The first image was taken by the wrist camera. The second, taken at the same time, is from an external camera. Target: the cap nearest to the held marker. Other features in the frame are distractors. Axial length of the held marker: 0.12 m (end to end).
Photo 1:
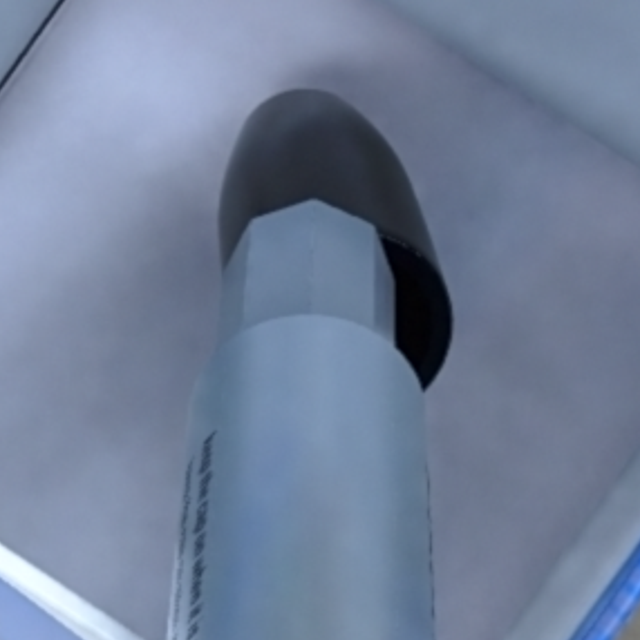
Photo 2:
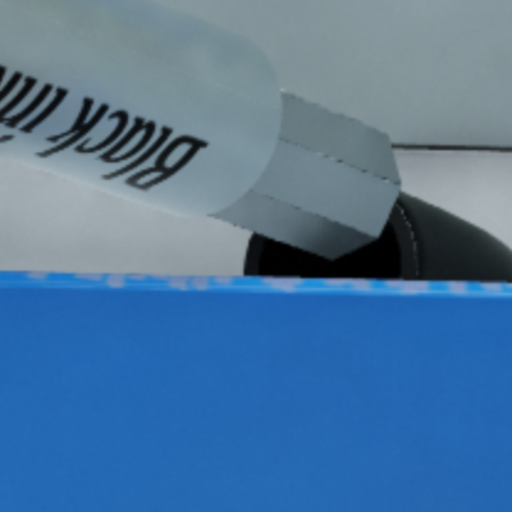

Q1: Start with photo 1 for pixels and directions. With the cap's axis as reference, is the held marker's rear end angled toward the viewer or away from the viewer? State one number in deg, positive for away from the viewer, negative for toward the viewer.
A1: 2
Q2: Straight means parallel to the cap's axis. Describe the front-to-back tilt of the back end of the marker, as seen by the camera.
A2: Leaning away from the camera
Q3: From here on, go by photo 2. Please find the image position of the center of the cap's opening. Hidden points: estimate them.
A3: [329, 268]
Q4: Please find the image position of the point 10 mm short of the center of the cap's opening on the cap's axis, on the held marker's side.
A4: [288, 253]
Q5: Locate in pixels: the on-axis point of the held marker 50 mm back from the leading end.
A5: [77, 89]
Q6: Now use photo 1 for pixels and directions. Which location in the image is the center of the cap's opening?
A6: [341, 333]
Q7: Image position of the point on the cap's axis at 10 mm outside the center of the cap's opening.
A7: [351, 378]
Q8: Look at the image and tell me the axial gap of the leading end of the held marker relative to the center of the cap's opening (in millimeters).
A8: 3.9 mm
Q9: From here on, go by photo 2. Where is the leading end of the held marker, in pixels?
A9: [339, 187]
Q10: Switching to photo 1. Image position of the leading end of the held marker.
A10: [308, 277]
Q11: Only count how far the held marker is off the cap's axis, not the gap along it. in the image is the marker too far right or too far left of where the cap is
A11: too far left
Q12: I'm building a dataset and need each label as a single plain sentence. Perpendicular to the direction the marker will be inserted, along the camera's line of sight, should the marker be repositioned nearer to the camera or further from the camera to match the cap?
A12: It should be repositioned further from the camera.
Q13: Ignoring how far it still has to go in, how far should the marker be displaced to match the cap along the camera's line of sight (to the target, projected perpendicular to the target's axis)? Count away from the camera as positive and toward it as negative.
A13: +8.6 mm
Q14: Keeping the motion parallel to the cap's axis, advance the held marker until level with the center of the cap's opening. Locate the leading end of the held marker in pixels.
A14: [304, 260]
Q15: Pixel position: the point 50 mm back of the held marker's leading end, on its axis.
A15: [298, 566]
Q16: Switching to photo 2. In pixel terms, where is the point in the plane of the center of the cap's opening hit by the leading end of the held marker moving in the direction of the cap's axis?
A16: [355, 193]
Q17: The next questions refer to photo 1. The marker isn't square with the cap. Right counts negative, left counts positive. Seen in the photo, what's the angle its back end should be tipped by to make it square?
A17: -6°
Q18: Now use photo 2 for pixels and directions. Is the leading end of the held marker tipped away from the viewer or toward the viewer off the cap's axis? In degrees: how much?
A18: toward, 6°
